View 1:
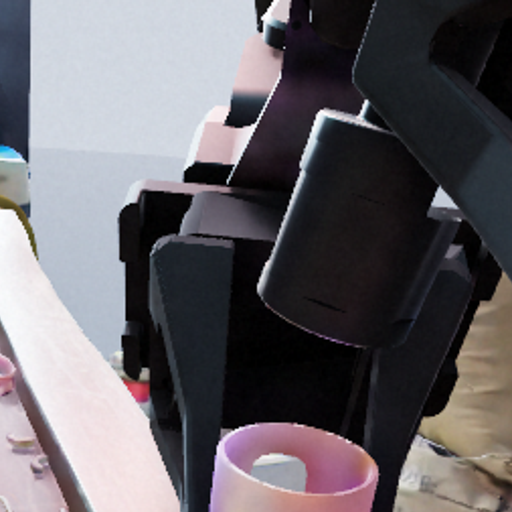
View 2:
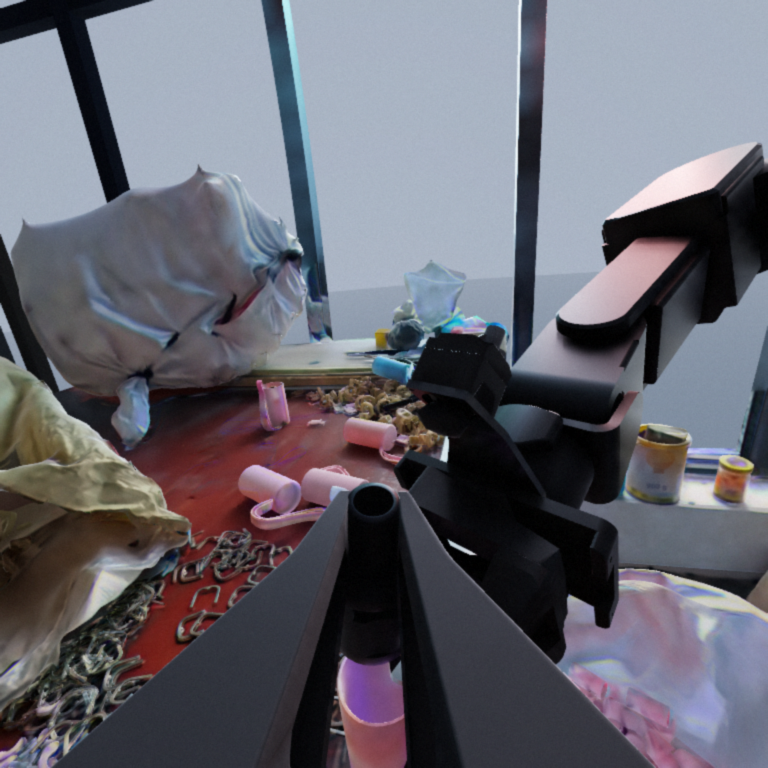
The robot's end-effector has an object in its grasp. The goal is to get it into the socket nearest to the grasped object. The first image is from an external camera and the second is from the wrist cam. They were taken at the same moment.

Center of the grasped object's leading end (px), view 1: (329, 315)
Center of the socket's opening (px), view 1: (297, 455)
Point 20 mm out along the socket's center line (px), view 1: (313, 359)
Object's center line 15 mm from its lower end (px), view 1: (362, 233)
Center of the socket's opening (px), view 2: (380, 676)
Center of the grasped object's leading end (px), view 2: (372, 619)
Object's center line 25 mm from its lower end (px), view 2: (373, 569)
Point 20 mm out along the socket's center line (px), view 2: (375, 634)
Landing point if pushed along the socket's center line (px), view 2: (380, 681)
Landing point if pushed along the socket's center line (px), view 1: (303, 459)
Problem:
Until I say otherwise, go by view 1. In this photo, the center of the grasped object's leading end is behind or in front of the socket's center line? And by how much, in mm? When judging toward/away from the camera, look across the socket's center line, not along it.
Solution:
1 mm in front
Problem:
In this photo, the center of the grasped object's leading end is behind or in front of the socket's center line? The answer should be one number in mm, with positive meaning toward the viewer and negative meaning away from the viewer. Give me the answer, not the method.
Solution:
1
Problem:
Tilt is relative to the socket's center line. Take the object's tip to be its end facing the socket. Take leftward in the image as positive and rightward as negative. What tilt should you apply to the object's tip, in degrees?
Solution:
-11.5°
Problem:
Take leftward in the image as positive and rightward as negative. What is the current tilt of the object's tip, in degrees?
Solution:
11.5°
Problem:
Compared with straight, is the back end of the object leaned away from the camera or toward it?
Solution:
Toward the camera
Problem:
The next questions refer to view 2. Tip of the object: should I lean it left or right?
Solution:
Right.
